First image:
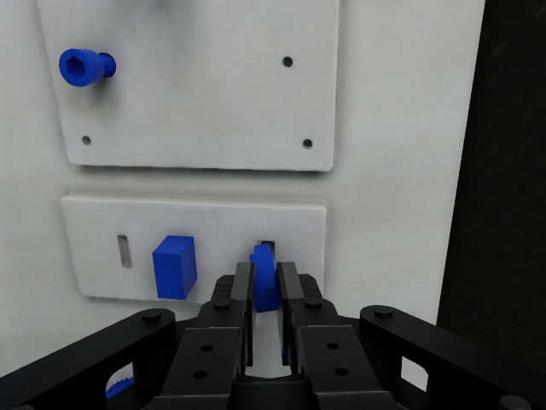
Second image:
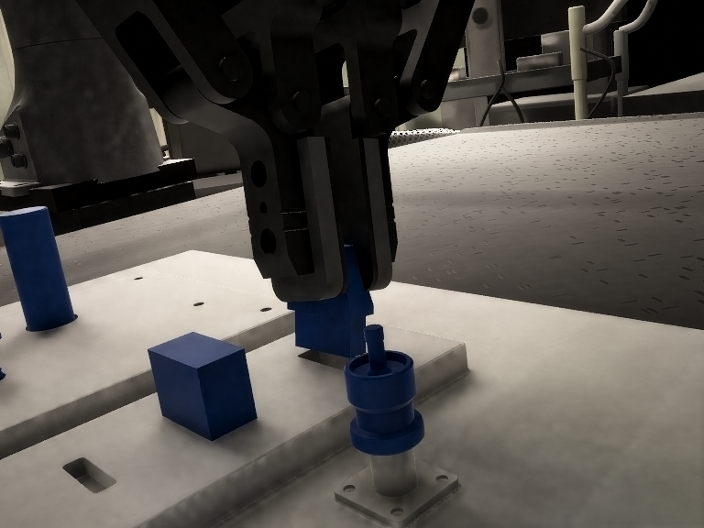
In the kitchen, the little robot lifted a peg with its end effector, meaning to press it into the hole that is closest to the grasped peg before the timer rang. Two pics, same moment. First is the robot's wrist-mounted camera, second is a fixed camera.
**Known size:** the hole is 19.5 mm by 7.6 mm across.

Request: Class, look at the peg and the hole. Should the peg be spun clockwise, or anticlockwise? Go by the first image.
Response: clockwise

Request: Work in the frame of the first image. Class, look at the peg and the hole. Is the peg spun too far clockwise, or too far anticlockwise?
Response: anticlockwise

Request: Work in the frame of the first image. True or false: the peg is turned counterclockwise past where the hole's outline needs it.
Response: True

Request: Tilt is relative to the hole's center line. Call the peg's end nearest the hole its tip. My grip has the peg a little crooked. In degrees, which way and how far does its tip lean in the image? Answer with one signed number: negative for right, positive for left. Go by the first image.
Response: 9.4°

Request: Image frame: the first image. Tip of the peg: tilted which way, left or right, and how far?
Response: 9.4° to the left

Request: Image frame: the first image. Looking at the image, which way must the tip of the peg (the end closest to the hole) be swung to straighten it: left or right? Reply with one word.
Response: right

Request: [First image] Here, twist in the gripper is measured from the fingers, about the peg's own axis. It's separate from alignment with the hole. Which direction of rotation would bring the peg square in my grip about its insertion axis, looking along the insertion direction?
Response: Clockwise
